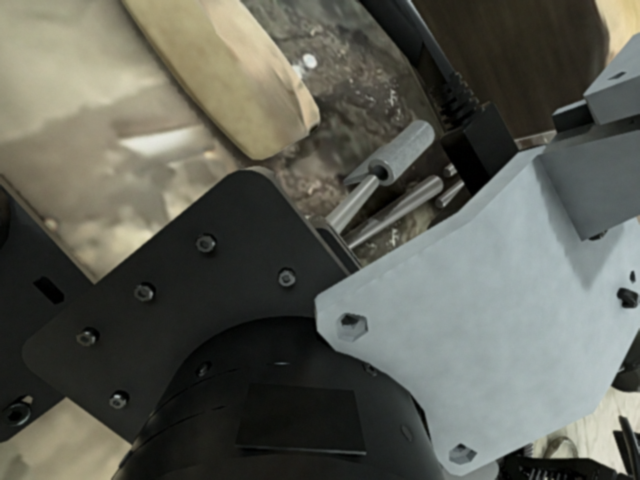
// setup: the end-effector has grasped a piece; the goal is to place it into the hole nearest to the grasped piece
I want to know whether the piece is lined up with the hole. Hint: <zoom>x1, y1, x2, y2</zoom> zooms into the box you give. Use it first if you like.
<zoom>310, 140, 410, 240</zoom>
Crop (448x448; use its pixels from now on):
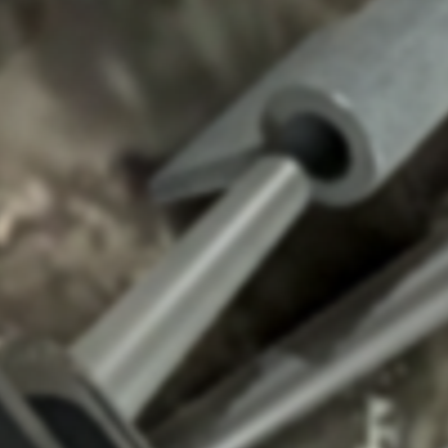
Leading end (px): x=284, y=180
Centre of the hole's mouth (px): x=316, y=147
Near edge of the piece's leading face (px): x=301, y=163
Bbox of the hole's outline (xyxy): [282, 111, 352, 182]
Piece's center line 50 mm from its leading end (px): x=113, y=369
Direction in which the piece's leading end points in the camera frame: [0.58, -0.65, 0.49]
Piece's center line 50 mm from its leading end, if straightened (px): x=86, y=372
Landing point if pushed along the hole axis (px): x=300, y=164
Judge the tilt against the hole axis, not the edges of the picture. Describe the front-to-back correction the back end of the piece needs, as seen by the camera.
Leaning away from the camera
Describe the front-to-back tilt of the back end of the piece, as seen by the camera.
Leaning toward the camera
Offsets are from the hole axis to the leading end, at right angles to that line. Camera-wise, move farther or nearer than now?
Nearer
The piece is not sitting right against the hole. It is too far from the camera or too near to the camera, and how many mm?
Too far from the camera, by 6 mm.
